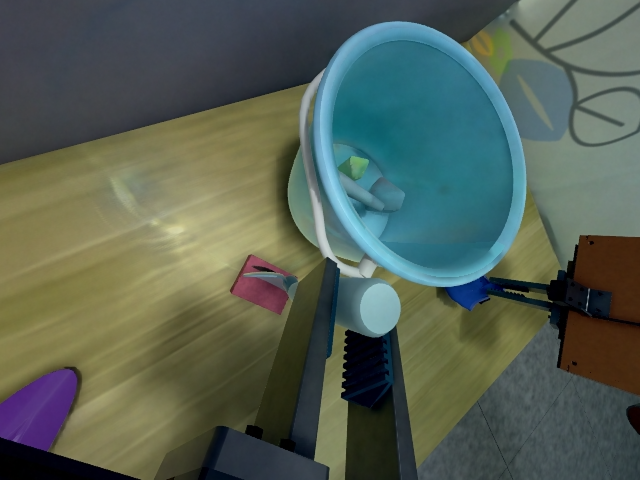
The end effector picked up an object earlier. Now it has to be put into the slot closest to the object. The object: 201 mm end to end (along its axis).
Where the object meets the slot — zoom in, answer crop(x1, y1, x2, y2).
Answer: crop(220, 230, 320, 330)
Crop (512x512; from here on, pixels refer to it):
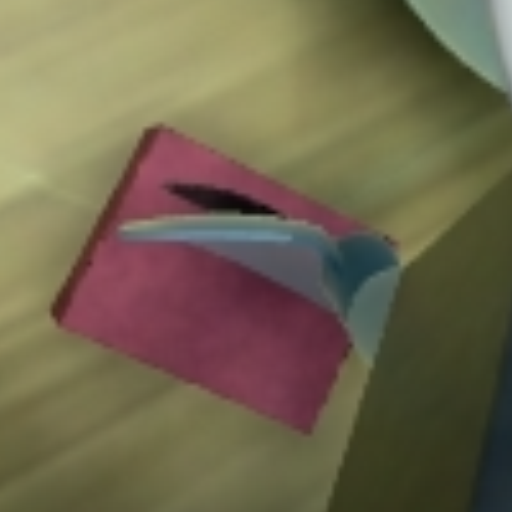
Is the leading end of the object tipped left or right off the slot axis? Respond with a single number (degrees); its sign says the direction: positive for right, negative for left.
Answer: -1
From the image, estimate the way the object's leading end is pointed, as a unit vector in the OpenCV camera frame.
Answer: [-0.40, 0.13, 0.91]
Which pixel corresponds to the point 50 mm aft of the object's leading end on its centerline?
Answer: [310, 269]
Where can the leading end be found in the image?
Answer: [249, 264]
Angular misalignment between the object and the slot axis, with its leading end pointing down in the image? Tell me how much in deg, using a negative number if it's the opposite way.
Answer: +4
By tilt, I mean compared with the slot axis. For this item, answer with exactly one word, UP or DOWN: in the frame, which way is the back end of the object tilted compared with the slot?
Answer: UP
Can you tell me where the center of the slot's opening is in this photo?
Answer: [258, 217]
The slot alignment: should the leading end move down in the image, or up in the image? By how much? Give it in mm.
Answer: up, 8.7 mm
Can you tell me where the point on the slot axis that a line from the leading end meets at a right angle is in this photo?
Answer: [276, 222]
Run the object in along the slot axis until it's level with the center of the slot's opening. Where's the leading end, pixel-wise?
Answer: [232, 257]
